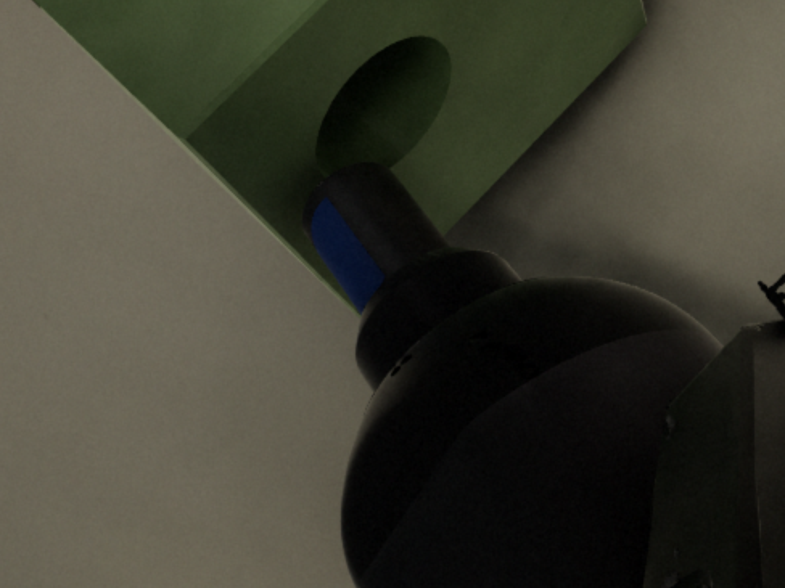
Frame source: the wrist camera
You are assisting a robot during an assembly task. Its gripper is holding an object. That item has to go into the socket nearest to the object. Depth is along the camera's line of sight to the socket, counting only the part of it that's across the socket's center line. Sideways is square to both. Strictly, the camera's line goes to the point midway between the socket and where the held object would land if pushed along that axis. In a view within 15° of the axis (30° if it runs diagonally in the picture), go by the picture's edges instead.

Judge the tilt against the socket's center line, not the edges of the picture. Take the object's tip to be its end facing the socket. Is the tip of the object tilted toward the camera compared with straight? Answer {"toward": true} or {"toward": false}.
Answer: {"toward": false}
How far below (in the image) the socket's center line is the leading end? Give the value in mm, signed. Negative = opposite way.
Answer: 9.0
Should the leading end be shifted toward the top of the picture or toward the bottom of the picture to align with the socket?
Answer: Up
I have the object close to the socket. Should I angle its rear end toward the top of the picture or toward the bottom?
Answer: Top
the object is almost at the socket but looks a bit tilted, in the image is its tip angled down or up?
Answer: its tip is angled up.
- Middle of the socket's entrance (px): (385, 112)
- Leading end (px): (347, 200)
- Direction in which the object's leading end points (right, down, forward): [-0.54, -0.62, 0.57]
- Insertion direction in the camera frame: [-0.69, -0.57, 0.45]
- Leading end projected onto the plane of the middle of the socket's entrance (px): (326, 182)
